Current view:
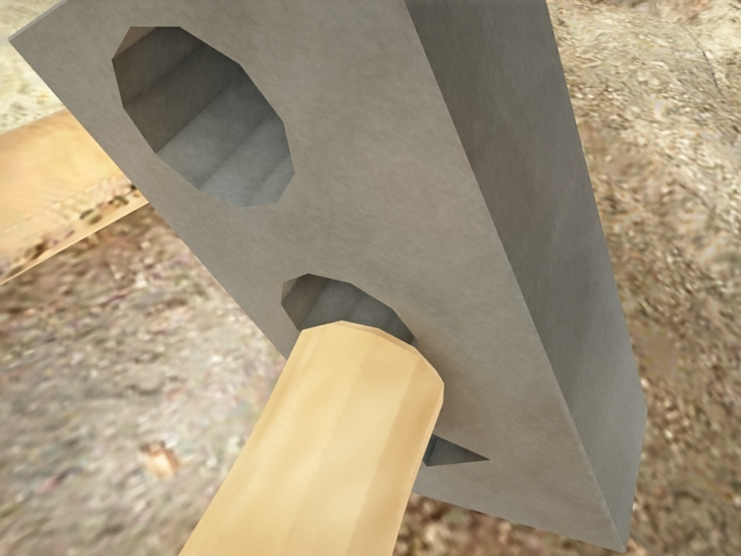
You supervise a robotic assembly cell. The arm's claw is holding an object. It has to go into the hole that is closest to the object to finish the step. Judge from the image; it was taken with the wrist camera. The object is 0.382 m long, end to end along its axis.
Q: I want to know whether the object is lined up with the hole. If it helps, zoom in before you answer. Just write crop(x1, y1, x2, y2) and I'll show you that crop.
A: crop(210, 150, 600, 540)
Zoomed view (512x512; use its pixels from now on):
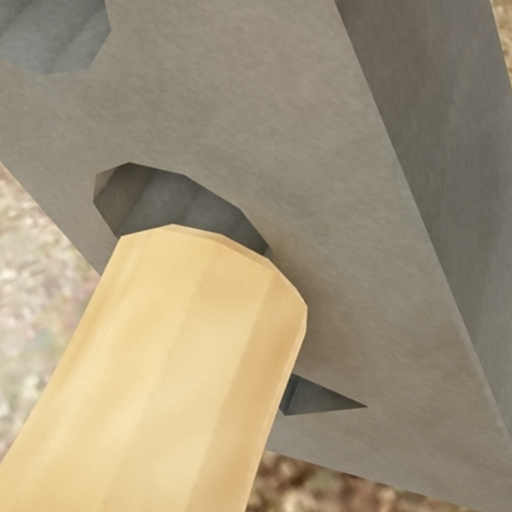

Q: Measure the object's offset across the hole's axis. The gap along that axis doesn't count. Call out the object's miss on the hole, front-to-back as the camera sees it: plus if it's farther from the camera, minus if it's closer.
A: -5.0 mm

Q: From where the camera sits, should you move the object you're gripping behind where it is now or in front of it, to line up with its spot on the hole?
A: Behind

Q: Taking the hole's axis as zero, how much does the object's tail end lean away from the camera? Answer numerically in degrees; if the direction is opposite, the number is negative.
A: 2

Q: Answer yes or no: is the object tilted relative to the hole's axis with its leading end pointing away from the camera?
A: No

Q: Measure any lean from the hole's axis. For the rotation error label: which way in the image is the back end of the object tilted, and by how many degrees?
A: Right, 4°

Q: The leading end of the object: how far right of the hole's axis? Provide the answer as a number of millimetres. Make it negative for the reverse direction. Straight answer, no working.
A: 8.4

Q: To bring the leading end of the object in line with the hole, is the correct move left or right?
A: Left
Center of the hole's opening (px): (180, 233)
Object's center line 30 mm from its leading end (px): (137, 460)
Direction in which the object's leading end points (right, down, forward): [0.36, -0.77, 0.53]
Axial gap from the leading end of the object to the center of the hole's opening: 6.1 mm
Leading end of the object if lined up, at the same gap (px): (164, 261)
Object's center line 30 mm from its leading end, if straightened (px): (125, 452)
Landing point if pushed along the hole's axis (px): (231, 245)
